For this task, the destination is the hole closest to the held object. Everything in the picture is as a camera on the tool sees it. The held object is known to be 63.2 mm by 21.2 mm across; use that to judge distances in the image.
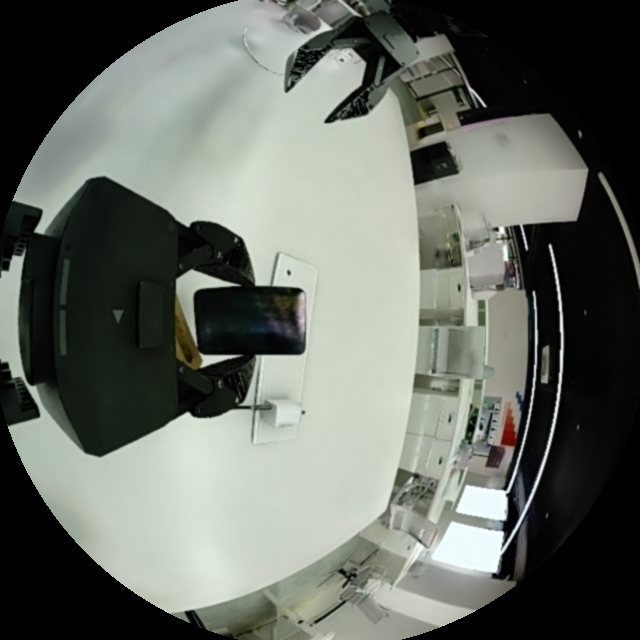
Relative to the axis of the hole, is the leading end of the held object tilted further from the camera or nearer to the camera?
further
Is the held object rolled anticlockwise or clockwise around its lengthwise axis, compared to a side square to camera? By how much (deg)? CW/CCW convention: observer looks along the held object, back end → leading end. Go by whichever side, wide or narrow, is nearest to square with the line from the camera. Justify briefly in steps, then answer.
Across its leading end, its midline runs from (194, 292) to (198, 348)
Square to the camera, that would run from (196, 292) to (196, 349)
So it's rolled about 10° anticlockwise
Answer: anticlockwise, 10 deg
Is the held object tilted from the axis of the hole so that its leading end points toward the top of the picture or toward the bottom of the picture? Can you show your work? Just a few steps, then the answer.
Leading end at (196, 321)
50 mm back along its center line: (246, 320)
If it were straight, that would be at (244, 302)
The difference has a component of 17.3 px toward the bottom of the picture
At about 1.08 px/mm, that's 17.3 / 1.08 = 16.0 mm
Its back end leans asin(16.0 / 50) = 19° that way, so its leading end points toward the top of the picture
Answer: up
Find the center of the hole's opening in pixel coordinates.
(177, 327)
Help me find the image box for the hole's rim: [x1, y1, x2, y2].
[161, 290, 192, 363]
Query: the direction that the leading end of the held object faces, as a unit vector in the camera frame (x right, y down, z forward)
[-0.99, 0.00, -0.13]
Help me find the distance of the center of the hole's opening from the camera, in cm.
21.4 cm
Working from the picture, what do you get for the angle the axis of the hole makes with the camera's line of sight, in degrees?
71 deg
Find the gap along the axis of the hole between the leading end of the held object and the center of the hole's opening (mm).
15.3 mm
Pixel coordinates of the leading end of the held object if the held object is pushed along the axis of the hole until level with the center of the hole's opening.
(182, 326)
